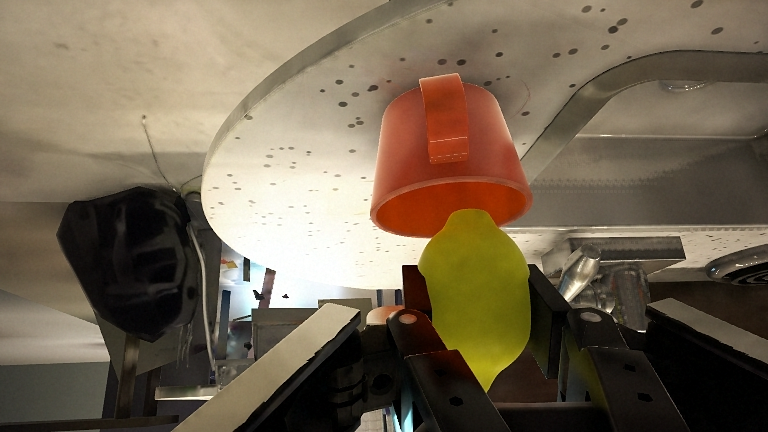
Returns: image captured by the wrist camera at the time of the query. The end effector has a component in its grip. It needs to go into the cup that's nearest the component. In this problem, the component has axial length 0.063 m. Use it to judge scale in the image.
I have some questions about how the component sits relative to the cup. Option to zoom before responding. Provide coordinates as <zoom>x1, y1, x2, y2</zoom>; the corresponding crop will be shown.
<zoom>340, 112, 660, 432</zoom>
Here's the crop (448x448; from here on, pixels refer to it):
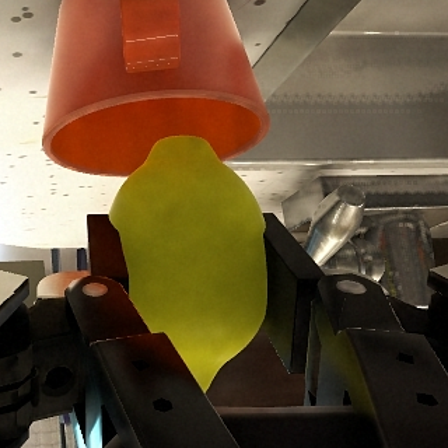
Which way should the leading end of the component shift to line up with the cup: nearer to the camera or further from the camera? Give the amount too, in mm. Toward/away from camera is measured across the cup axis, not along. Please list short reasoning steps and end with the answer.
Leading end at (180,137), cup at (154,142)
Gap along the axis ≈ 0.4 mm
Pushed straight in, it lands at (180,136)
Its miss has a component of 3.6 px nearer to the camera
Scale that way ≈ 1.38 px/mm
Offset = 3.6 / 1.38 = 2.6 mm
So: further, 2.6 mm
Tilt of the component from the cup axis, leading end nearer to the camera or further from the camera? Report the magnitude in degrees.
nearer, 5°
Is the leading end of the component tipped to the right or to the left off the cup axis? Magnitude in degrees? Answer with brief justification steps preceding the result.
Leading end at (180,137)
50 mm back along its center line: (189,343)
If it were straight, that would be at (206,342)
The difference has a component of 16.4 px to the left
At about 4.42 px/mm, that's 16.4 / 4.42 = 3.7 mm
Its rear end leans asin(3.7 / 50) = 4° that way, so its leading end points to the right
So: right, 4°
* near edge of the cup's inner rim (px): (147,100)
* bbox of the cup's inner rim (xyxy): [51, 98, 261, 175]
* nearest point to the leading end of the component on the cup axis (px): (154,144)
